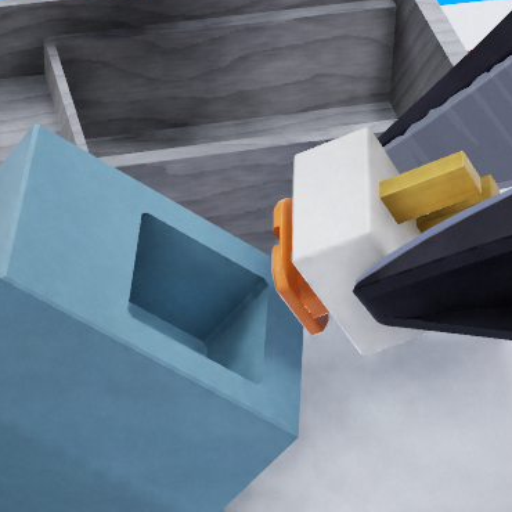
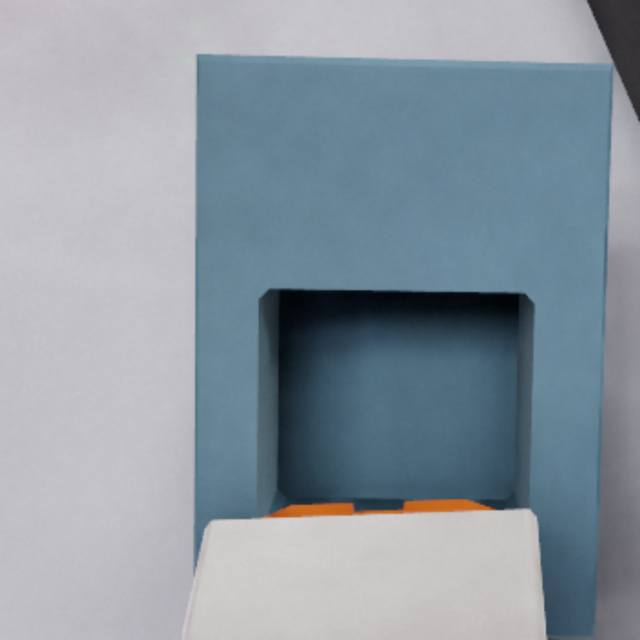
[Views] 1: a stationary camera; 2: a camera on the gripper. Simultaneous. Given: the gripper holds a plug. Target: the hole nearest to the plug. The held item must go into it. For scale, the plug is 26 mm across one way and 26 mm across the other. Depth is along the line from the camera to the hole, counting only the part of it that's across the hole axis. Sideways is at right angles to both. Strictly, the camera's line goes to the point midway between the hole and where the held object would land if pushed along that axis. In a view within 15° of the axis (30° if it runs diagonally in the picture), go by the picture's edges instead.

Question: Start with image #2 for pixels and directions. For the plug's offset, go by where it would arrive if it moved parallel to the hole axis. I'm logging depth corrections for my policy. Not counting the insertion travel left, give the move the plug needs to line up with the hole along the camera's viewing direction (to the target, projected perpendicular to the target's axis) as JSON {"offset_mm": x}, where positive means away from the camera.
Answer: {"offset_mm": -8.5}
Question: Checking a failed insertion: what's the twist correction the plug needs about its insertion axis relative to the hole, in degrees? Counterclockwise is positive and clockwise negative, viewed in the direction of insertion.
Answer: -4°
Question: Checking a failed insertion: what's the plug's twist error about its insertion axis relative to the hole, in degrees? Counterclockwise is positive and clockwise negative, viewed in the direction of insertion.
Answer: 4°
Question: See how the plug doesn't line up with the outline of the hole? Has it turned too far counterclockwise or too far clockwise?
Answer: counterclockwise
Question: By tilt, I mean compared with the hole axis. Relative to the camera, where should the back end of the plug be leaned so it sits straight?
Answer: Toward the camera
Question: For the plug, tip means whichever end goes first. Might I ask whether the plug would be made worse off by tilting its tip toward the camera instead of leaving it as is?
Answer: Yes
